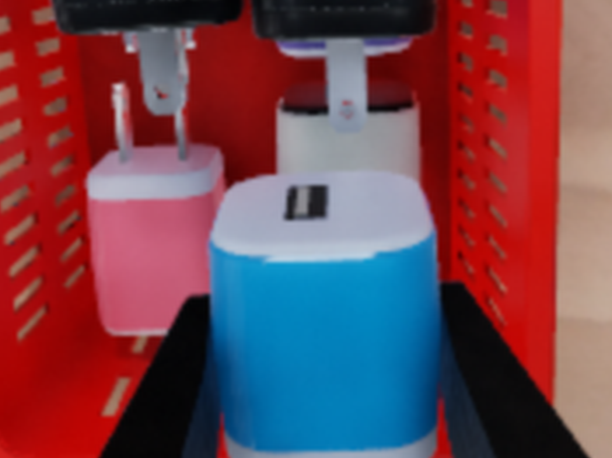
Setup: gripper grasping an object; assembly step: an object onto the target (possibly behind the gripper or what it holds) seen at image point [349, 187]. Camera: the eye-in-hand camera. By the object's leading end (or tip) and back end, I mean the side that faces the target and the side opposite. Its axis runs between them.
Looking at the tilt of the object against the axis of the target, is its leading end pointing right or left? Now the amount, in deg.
1° left
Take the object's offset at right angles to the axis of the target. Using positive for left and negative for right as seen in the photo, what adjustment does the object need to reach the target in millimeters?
-3.3 mm
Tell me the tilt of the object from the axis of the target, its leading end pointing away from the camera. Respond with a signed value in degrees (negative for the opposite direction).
-3
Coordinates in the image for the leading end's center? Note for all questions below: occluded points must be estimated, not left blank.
[327, 268]
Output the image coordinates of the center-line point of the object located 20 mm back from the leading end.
[327, 331]
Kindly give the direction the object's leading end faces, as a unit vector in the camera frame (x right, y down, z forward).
[0.02, -0.30, 0.95]
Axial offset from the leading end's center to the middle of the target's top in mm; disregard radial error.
39.9 mm
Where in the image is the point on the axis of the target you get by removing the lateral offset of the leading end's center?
[349, 263]
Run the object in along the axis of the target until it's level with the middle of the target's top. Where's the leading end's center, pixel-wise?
[332, 191]
